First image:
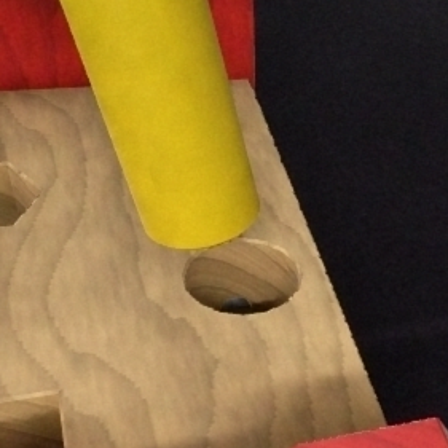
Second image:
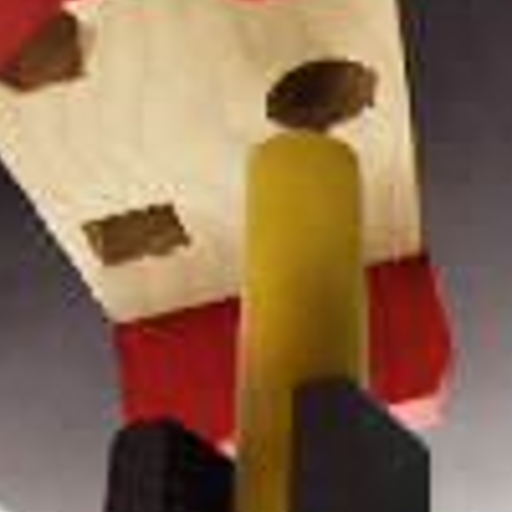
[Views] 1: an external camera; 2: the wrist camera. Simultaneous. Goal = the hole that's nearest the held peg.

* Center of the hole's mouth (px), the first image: (243, 275)
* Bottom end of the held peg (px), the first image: (204, 219)
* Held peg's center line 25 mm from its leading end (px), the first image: (150, 48)
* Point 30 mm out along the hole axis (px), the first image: (236, 92)
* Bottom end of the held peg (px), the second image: (302, 160)
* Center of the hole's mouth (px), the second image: (322, 96)
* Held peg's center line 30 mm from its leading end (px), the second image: (303, 360)
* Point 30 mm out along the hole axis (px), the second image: (369, 283)
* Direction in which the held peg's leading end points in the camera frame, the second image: [0.05, -0.86, 0.52]
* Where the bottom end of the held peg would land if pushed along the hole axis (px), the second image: (288, 101)
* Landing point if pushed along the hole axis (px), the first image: (208, 275)

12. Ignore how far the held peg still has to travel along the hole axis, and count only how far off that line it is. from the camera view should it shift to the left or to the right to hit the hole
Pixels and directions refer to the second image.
to the right

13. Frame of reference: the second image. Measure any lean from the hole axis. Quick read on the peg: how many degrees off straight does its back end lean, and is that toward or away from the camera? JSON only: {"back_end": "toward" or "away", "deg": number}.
{"back_end": "toward", "deg": 5}

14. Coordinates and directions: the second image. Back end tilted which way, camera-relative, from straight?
Toward the camera.

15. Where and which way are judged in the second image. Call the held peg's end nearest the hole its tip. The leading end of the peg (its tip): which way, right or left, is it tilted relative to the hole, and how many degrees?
Right, 10°

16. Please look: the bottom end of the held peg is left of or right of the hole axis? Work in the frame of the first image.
Left

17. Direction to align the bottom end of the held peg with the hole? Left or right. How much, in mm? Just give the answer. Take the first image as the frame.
Right, 4.8 mm

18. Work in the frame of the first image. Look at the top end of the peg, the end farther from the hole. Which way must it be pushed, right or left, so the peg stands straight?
Right

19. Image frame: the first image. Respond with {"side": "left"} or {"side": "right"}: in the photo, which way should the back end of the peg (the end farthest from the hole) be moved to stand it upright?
{"side": "right"}
